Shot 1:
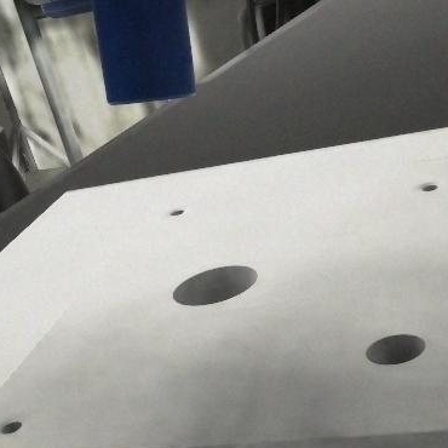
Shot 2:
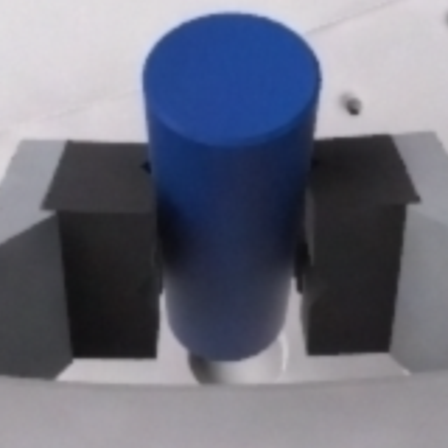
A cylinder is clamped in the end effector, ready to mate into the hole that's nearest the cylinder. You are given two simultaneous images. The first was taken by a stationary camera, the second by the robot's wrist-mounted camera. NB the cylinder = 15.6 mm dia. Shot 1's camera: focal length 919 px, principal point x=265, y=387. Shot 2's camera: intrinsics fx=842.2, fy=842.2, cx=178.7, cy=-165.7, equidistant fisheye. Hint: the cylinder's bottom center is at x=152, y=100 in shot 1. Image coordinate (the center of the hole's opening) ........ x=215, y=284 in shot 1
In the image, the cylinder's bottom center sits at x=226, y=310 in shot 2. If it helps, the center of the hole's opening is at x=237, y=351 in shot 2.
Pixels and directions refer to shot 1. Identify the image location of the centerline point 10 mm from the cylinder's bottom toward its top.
x=144, y=39
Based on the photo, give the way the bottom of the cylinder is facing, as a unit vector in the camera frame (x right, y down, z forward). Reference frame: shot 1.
[0.10, 0.94, 0.33]
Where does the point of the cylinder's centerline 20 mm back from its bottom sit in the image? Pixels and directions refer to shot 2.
x=228, y=237
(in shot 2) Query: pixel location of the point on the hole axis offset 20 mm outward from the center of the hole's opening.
x=241, y=331
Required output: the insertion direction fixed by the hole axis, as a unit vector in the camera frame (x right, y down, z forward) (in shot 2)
[0.04, 0.70, 0.72]
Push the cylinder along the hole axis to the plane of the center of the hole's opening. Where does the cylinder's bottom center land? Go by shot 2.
x=223, y=351
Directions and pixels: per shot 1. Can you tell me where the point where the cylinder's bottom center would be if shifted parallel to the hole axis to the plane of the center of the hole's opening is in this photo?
x=205, y=283
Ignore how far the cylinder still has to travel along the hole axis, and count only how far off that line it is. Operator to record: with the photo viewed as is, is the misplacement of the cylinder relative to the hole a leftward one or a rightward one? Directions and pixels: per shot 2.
Leftward
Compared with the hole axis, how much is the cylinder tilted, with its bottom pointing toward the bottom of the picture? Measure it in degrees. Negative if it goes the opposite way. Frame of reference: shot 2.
13.0
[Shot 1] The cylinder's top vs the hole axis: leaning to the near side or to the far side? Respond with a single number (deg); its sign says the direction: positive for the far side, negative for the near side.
9.7
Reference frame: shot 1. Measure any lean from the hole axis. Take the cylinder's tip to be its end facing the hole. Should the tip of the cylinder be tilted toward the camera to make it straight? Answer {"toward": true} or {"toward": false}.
{"toward": false}
